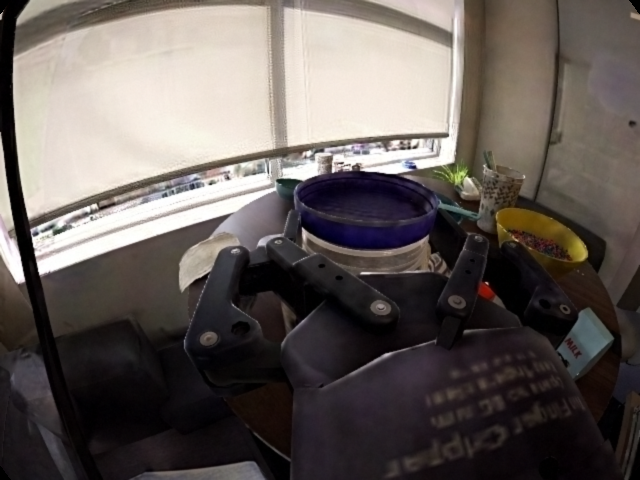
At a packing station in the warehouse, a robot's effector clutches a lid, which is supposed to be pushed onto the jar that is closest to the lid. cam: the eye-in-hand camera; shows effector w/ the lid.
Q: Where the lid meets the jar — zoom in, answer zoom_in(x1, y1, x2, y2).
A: zoom_in(240, 130, 470, 360)
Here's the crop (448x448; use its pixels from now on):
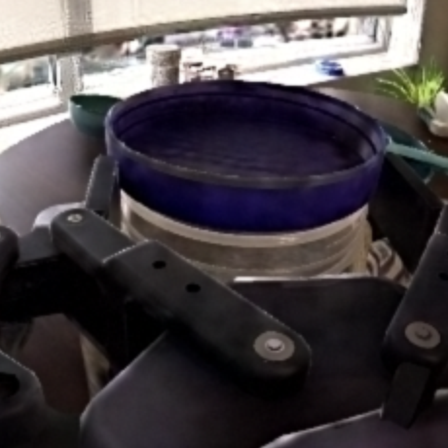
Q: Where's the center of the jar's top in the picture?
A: [243, 167]
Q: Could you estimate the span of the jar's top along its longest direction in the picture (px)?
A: 255
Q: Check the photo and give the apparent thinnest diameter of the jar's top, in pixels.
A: 117
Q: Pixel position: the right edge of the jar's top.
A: [369, 178]
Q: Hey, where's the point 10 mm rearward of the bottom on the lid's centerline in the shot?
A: [245, 135]
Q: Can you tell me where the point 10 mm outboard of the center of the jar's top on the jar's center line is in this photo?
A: [245, 141]
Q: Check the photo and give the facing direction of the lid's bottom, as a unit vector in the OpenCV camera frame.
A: [0.01, 0.86, 0.50]
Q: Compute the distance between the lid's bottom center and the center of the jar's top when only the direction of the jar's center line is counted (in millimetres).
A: 4
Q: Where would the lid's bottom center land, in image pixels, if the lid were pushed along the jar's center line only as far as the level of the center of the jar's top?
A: [242, 174]
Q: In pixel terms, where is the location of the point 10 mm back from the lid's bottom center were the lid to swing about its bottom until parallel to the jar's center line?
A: [245, 135]
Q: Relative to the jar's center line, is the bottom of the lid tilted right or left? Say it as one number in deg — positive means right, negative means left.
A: 0.2
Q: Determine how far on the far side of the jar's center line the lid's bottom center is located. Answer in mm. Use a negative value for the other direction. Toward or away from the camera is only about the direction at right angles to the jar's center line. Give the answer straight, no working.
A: -5
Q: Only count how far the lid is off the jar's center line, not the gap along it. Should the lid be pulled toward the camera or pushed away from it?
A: pushed
